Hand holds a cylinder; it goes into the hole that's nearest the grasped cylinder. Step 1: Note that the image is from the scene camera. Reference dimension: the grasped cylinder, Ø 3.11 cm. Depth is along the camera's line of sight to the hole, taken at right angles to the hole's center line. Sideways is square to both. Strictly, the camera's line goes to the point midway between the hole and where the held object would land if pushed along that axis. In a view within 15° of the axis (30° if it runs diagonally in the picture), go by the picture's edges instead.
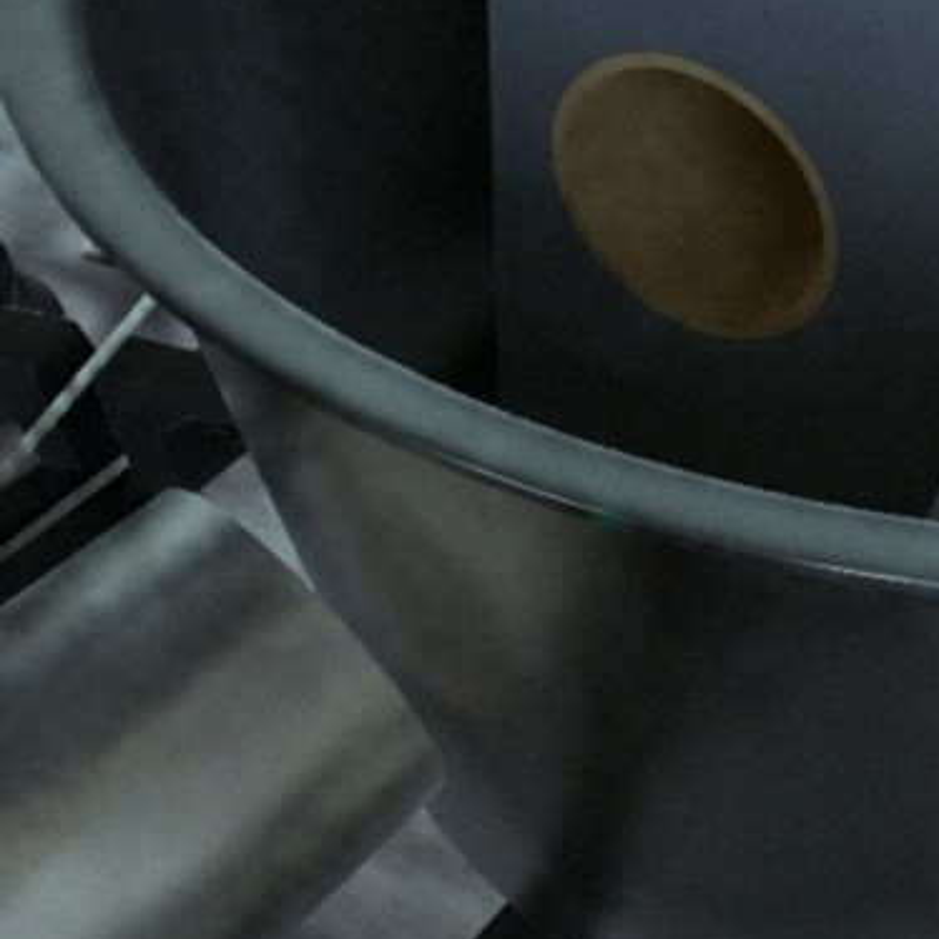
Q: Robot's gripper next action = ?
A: Tilt the cylinder's tail end 7.9° to the right and 8.6° toward the viewer, pivoting on its leading end. Move the cylinder 1 mm to the left and 2 mm away from the viewer. Then slide it straight in.
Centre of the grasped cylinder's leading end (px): [306, 643]
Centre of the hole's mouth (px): [690, 207]
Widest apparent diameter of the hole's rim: 305 px
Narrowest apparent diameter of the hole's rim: 206 px
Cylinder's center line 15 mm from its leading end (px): [137, 783]
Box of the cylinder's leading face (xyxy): [166, 486, 447, 787]
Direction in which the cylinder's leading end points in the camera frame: [0.61, -0.60, 0.51]
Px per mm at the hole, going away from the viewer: 6.3
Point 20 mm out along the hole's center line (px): [591, 312]
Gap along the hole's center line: 65 mm
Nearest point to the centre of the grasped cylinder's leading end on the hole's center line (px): [285, 638]
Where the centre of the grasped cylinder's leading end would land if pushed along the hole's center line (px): [709, 206]
